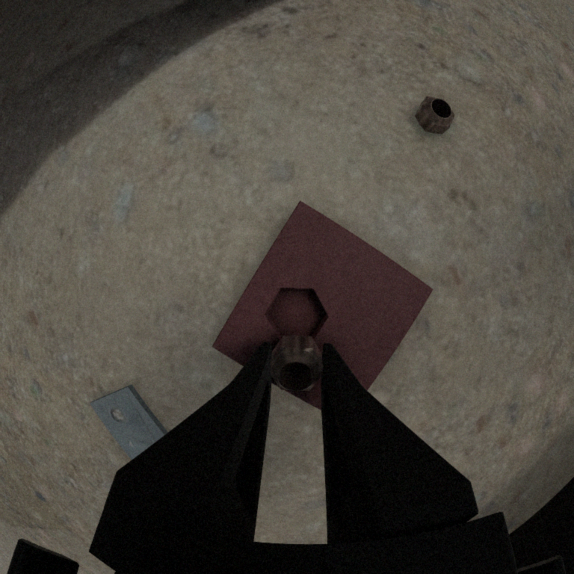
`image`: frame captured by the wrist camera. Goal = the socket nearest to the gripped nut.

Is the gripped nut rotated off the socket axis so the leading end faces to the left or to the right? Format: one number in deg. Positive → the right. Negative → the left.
0.8

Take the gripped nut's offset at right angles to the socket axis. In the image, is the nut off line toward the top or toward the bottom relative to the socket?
Toward the bottom

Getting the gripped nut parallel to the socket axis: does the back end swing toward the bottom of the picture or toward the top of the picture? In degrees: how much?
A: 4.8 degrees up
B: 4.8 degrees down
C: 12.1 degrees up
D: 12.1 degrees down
C

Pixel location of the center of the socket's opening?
x=296, y=315

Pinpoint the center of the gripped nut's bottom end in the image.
x=296, y=355

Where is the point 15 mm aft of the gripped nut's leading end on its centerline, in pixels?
x=296, y=376

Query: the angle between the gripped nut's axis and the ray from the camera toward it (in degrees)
30.4 degrees

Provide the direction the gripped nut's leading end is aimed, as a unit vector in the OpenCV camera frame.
[0.04, -0.29, 0.96]

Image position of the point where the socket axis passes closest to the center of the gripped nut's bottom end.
x=296, y=319

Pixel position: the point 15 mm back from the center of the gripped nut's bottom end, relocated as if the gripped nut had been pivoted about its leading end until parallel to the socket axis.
x=296, y=368

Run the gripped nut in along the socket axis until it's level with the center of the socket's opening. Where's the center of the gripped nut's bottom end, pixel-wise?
x=296, y=349
